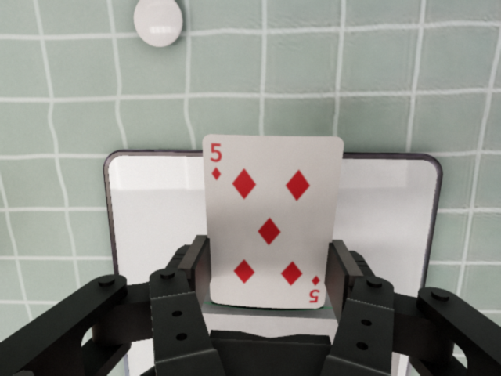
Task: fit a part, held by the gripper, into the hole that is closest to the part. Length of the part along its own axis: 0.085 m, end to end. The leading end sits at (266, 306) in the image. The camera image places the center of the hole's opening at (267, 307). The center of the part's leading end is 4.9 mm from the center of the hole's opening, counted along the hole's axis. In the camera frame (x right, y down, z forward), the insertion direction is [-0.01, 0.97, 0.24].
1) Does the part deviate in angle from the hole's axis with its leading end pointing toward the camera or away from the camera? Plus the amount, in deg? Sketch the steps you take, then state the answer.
Leading end at (266, 306)
50 mm back along its center line: (269, 215)
If it were straight, that would be at (269, 209)
The difference has a component of 5.4 px toward the camera
At about 0.71 px/mm, that's 5.4 / 0.71 = 7.6 mm
Its tail end leans asin(7.6 / 50) = 9° that way, so its leading end points away from the camera
So: away, 9 deg

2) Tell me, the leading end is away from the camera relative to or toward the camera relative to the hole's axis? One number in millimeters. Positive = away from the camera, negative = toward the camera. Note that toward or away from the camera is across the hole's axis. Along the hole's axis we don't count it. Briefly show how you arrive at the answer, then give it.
Leading end at (266, 306), hole at (267, 307)
Gap along the axis ≈ 4.9 mm
Pushed straight in, it lands at (266, 315)
Its miss has a component of 7.7 px toward the camera
Scale that way ≈ 1.21 px/mm
Offset = 7.7 / 1.21 = 6.4 mm
So: -6.4

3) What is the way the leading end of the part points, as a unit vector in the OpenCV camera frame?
[-0.01, 0.92, 0.39]

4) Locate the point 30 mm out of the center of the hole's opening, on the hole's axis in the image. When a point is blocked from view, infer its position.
(268, 253)

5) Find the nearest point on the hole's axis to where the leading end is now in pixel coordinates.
(267, 298)
